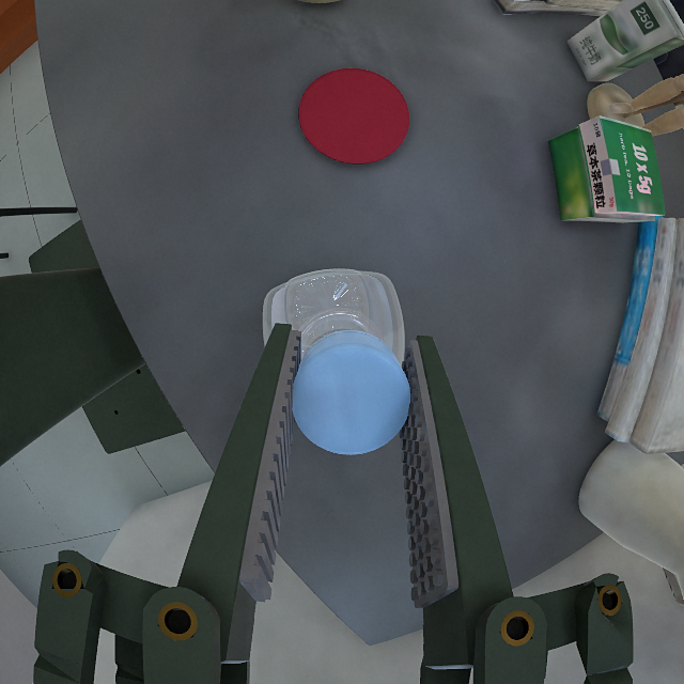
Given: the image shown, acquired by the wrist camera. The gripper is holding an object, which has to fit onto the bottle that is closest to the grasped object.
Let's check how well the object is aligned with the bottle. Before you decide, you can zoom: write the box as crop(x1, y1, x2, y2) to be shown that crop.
crop(210, 270, 410, 470)
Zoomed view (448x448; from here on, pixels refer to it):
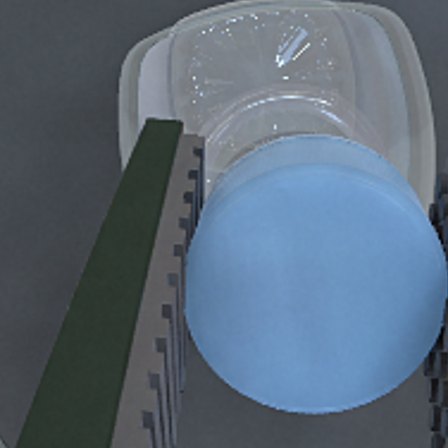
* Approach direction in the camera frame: [-0.07, -0.22, 0.97]
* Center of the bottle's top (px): (288, 189)

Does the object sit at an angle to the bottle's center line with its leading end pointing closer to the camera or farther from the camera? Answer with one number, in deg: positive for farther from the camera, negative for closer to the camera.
2

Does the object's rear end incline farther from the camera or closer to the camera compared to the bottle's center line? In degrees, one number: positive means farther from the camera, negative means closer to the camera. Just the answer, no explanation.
-2

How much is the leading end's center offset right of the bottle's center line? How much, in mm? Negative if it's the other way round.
1.1
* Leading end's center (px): (311, 248)
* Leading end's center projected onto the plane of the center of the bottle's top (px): (300, 208)
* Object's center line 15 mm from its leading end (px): (315, 287)
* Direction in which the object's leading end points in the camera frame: [-0.01, -0.20, 0.98]

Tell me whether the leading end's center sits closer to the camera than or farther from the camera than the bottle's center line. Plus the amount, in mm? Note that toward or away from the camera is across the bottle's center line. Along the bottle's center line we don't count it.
Farther, 3.5 mm

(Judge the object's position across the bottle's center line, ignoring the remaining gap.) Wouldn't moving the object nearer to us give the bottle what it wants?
Yes
